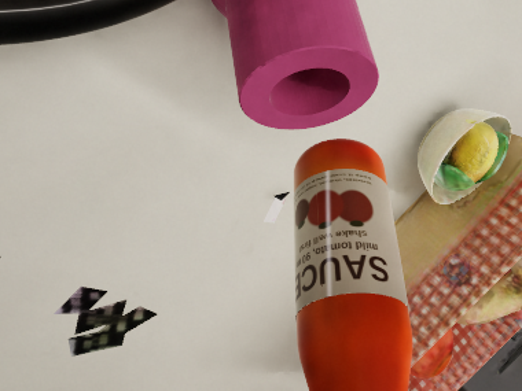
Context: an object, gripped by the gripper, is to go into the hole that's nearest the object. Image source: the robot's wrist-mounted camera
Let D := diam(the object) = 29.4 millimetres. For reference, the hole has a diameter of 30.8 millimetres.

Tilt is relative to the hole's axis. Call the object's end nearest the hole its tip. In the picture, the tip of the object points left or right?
right

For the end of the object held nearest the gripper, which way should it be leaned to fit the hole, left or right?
right

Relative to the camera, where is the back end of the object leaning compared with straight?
Toward the camera

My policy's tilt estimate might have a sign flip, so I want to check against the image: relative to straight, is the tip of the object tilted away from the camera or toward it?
The tip is tilted away from the camera.

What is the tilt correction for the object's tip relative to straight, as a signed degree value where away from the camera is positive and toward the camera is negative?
-13°

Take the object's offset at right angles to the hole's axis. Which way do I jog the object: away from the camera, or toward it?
away

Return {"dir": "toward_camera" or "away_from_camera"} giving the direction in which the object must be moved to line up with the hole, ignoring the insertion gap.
{"dir": "away_from_camera"}

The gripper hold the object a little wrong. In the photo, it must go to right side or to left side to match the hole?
Left side

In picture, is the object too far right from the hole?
Yes
